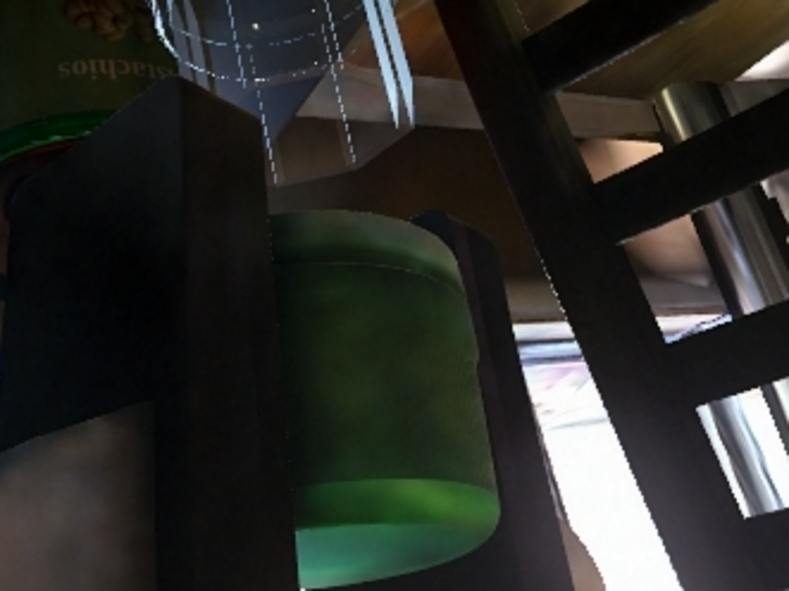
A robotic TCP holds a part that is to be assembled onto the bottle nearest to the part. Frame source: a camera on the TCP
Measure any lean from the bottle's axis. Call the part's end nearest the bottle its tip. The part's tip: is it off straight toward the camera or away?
Away, by 6°.
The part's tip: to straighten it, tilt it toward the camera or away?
Toward, by 6°.
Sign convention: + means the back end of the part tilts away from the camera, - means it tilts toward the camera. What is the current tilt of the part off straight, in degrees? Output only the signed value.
-6
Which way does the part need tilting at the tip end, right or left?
Left
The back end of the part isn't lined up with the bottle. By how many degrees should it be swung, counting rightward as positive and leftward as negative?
+4°
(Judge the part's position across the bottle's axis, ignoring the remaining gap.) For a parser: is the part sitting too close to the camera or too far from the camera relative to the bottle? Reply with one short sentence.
It is too close to the camera.
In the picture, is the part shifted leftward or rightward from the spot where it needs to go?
It's shifted leftward.
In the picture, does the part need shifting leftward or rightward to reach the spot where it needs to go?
It needs shifting rightward.
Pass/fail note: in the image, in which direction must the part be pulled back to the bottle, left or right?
Right
